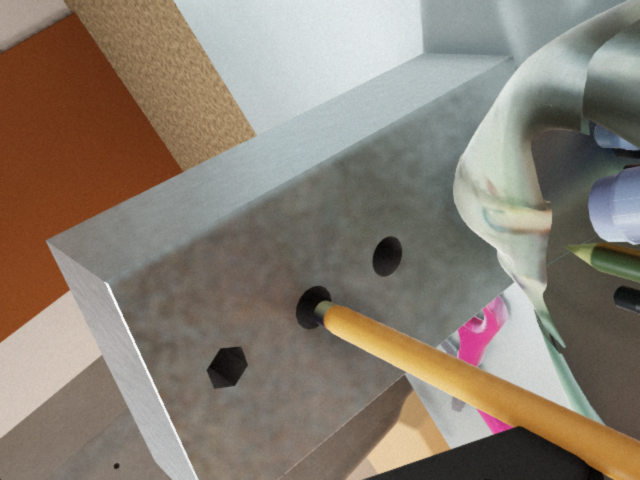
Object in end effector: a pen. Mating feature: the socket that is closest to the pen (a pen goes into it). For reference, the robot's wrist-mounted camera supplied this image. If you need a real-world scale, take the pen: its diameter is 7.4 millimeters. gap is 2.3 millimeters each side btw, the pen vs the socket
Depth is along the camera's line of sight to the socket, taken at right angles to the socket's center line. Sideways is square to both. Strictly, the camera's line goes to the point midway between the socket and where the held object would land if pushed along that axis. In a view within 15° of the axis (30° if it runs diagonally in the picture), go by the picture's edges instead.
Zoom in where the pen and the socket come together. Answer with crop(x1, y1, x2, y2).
crop(270, 230, 430, 390)
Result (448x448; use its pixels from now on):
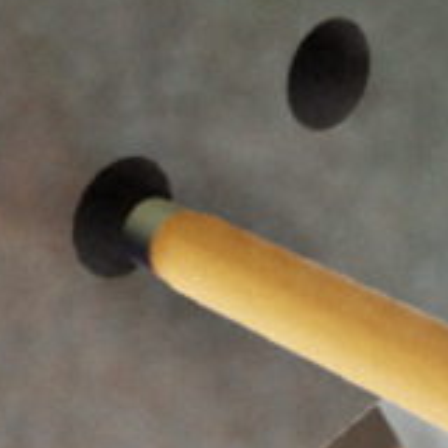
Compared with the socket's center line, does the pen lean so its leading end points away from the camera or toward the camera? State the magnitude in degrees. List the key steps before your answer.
If it were straight, the pen would be seen about 45° from end-on
It's seen about 41° from end-on
Its back end leans 45 - 41 = 4° toward the camera, so its leading end points away from the camera
=> away, 4°
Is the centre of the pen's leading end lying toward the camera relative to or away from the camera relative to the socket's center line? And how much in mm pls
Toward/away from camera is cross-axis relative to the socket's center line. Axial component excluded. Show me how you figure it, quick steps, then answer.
Leading end at (142, 227), socket at (123, 217)
Gap along the axis ≈ 0.6 mm
Pushed straight in, it lands at (138, 225)
Its miss has a component of 17.3 px away from the camera
Scale that way ≈ 7.56 px/mm
Offset = 17.3 / 7.56 = 2.3 mm
=> away, 2.3 mm
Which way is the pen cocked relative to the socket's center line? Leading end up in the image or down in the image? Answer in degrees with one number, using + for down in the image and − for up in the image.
0
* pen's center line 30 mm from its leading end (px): (360, 333)
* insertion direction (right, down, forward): [-0.63, -0.23, 0.74]
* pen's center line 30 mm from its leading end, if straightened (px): (373, 340)
